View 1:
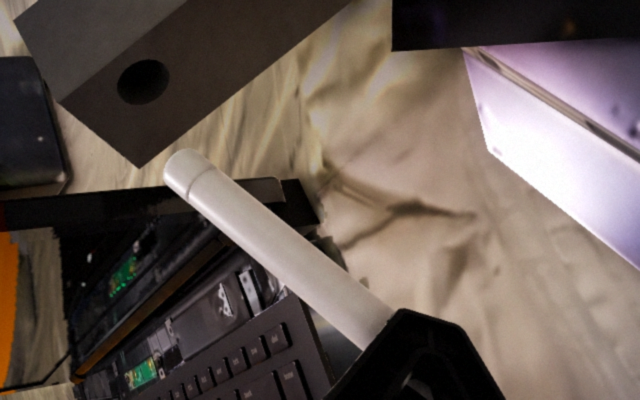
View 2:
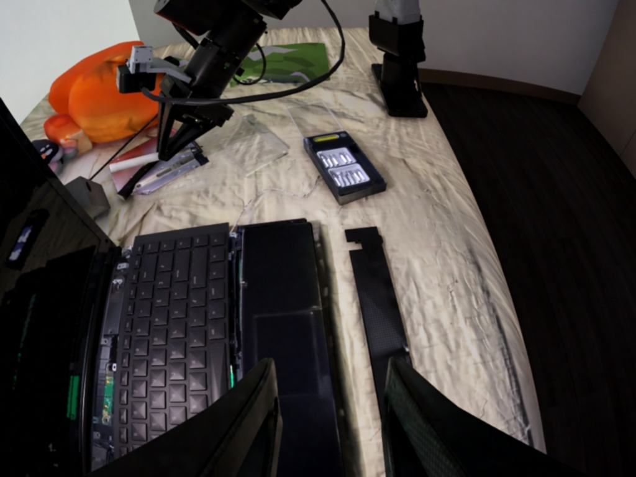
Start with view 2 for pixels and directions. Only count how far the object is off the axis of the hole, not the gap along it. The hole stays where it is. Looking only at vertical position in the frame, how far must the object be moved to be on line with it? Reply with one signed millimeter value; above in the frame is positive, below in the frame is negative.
-6.9 mm

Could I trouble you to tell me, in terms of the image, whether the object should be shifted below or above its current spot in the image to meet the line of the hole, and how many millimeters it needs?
Below, 6.9 mm

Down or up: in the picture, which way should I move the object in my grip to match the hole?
down

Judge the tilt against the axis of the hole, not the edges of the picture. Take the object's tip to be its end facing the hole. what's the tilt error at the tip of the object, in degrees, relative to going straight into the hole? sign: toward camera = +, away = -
+10.9°

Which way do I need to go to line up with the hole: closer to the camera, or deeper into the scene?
Deeper into the scene.

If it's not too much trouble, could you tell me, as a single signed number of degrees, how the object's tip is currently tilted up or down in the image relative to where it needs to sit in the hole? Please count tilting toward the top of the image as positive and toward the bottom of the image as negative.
+12.4°
